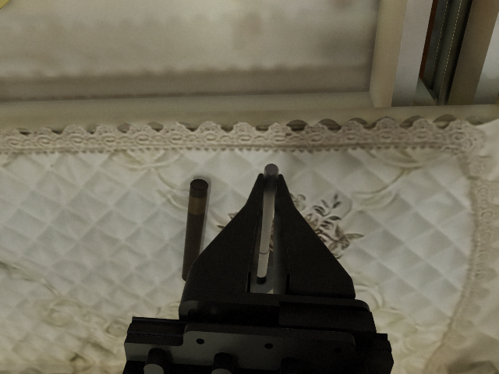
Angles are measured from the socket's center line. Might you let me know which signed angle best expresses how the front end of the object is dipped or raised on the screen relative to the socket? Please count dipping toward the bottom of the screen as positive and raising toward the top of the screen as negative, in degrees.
+6°

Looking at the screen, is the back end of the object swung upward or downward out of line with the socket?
upward

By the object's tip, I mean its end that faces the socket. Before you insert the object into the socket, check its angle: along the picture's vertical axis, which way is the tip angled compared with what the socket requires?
Down
